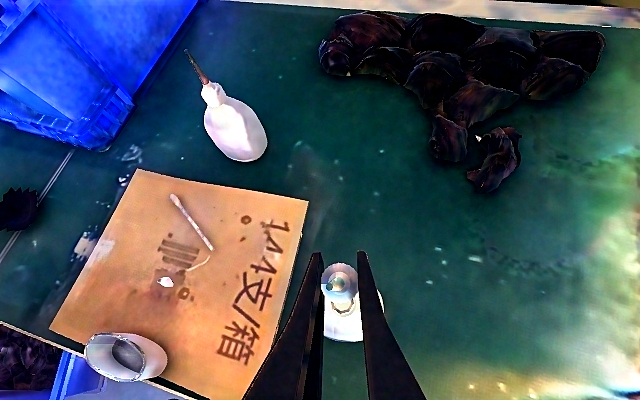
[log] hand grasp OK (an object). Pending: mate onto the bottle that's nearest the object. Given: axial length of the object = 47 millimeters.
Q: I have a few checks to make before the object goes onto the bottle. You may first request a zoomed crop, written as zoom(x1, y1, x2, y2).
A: zoom(290, 230, 400, 340)
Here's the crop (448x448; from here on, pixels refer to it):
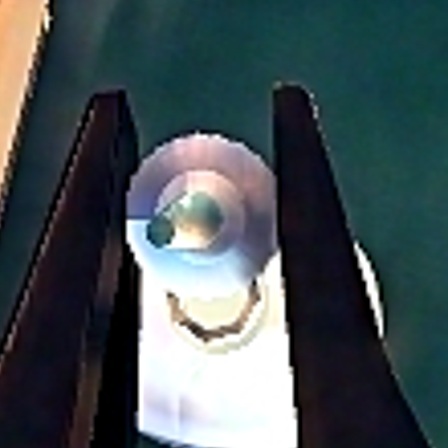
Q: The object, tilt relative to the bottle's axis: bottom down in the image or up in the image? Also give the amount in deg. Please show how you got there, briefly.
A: Bottom at (209, 213)
30 mm back along its center line: (182, 222)
If it were straight, that would be at (183, 155)
The difference has a component of 66.5 px down in the image
At about 11.73 px/mm, that's 66.5 / 11.73 = 5.7 mm
Its tail end leans asin(5.7 / 30) = 11° that way, so its bottom points up in the image
=> Up, 11 degrees
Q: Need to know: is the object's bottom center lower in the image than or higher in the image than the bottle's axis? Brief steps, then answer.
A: Bottom at (209, 213), bottle at (212, 291)
Gap along the axis ≈ 32.5 mm
Pushed straight on, it lands at (228, 255)
Its miss has a component of 36.0 px up in the image
Scale that way ≈ 7.99 px/mm
Offset = 36.0 / 7.99 = 4.5 mm
=> Higher
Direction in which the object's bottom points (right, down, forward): [0.14, 0.22, 0.96]
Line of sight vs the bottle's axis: 7 degrees
